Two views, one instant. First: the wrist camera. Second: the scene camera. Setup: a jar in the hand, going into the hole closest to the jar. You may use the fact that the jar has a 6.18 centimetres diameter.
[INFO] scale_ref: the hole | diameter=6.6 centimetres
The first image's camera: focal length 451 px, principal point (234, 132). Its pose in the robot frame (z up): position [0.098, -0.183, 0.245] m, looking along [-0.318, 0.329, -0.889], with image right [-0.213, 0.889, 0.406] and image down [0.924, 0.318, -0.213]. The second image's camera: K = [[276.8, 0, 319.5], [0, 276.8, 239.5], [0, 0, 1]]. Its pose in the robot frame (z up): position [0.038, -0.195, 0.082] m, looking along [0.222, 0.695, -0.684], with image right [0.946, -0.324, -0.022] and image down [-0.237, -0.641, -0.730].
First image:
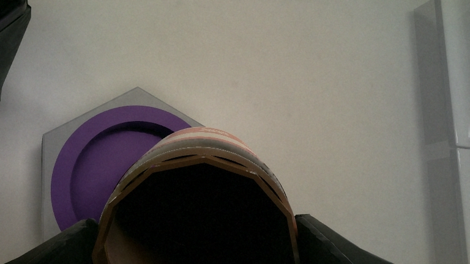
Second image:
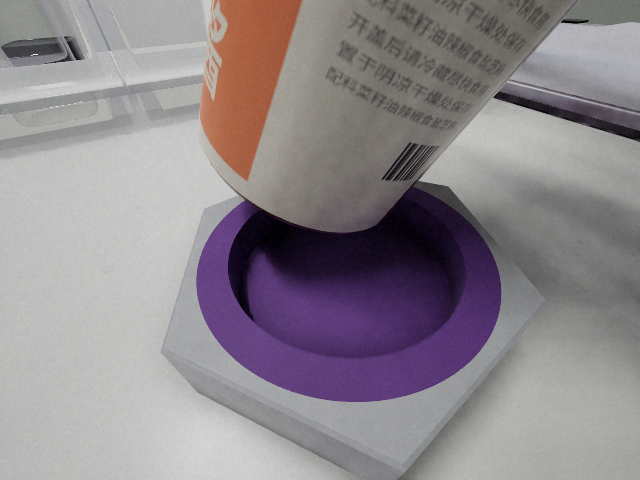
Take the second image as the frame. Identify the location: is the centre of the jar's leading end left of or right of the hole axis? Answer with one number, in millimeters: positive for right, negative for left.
-11.9
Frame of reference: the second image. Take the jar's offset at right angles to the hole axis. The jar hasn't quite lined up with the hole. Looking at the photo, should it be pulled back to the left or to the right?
It should be pulled back to the right.
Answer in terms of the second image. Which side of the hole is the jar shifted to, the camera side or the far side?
The far side, 23.0 mm.
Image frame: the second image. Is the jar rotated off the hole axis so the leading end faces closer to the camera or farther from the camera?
Farther
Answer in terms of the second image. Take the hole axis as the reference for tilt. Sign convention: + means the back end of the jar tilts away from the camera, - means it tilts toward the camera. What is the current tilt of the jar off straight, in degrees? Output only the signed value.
-8
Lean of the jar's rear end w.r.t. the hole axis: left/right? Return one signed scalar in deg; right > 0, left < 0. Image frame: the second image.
25
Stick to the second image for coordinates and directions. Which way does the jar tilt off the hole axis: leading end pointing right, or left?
Left
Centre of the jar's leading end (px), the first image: (201, 190)
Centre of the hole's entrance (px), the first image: (141, 186)
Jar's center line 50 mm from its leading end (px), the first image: (200, 216)
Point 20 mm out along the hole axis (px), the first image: (151, 181)
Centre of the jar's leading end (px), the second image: (302, 162)
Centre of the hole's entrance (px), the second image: (343, 245)
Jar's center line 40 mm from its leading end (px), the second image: (370, 16)
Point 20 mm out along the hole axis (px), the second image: (346, 186)
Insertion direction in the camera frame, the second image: [0.02, 0.73, 0.68]
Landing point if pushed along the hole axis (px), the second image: (305, 200)
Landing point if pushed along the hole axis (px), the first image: (191, 193)
